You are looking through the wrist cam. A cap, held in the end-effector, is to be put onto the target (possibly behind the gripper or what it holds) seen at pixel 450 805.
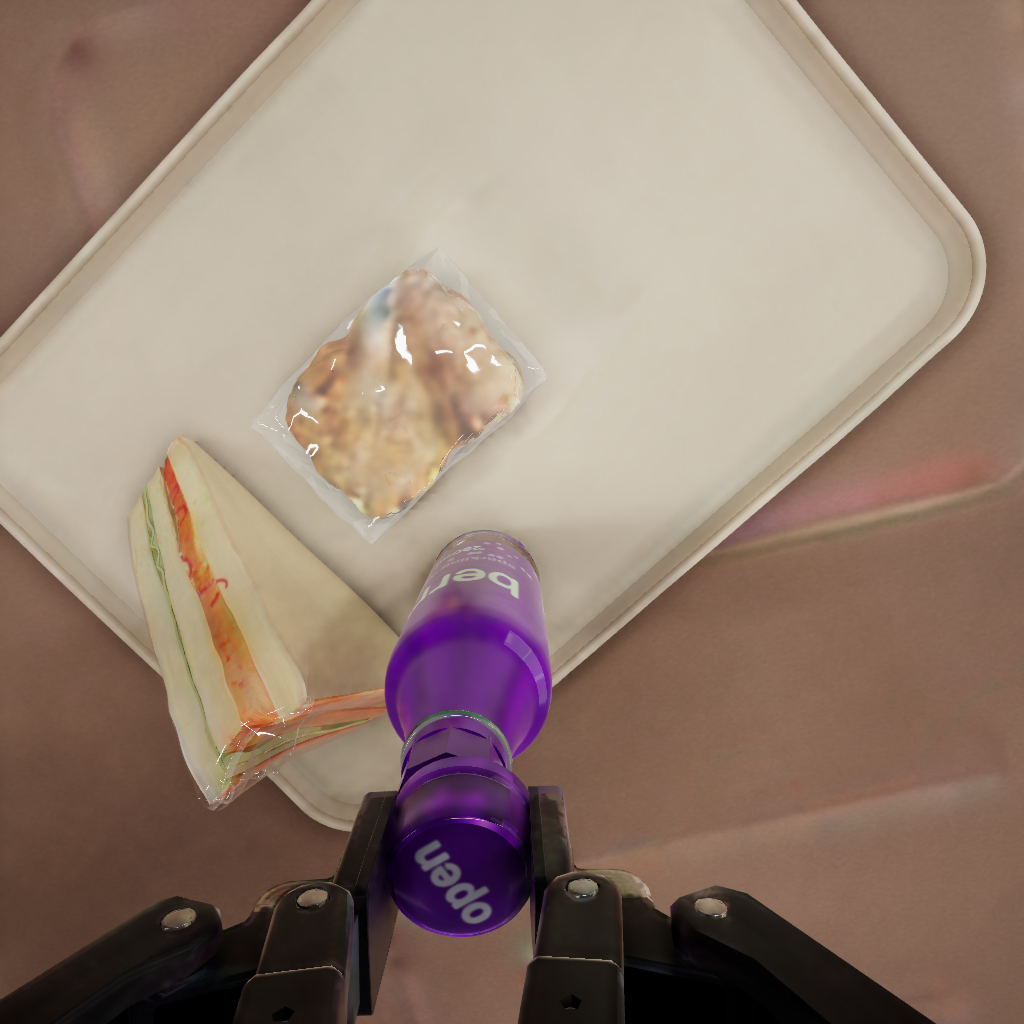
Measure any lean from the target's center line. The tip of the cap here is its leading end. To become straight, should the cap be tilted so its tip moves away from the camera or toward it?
It should be tilted so its tip moves away from the camera.

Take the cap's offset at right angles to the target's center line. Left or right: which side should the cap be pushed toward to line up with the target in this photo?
left
